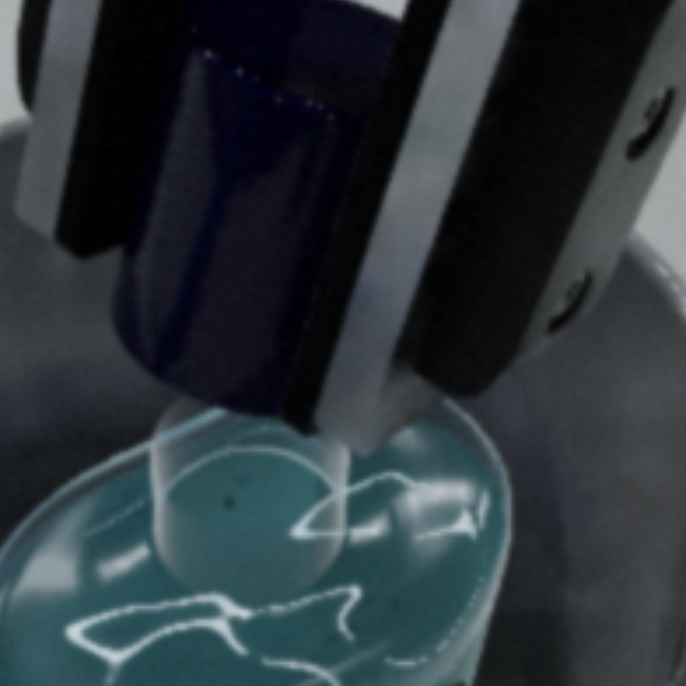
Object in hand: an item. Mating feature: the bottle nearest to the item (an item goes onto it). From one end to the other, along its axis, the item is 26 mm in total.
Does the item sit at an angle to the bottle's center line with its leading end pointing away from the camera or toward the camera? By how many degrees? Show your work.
If it were straight, the item would be seen about 43° from end-on
It's seen about 56° from end-on
Its back end leans 56 - 43 = 13° away from the camera, so its leading end points toward the camera
Answer: toward, 13°

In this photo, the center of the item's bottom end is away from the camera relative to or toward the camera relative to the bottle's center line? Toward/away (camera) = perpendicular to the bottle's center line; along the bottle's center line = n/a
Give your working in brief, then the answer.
Leading end at [245, 333], bottle at [246, 520]
Gap along the axis ≈ 9.5 mm
Pushed straight on, it lands at [245, 407]
Its miss has a component of 113.0 px away from the camera
Scale that way ≈ 9.41 px/mm
Offset = 113.0 / 9.41 = 12.0 mm
Answer: away

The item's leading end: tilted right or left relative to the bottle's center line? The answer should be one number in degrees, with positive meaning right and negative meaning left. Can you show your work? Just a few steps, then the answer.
Leading end at [245, 333]
20 mm back along its center line: [311, 122]
If it were straight, that would be at [244, 144]
The difference has a component of 68.4 px right
At about 13.64 px/mm, that's 68.4 / 13.64 = 5.0 mm
Its back end leans asin(5.0 / 20) = 14° that way, so its leading end points left
Answer: -14

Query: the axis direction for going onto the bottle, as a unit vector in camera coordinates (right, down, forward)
[-0.09, 0.70, 0.71]

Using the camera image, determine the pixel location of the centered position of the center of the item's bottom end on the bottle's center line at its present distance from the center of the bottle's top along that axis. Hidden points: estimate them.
[246, 448]
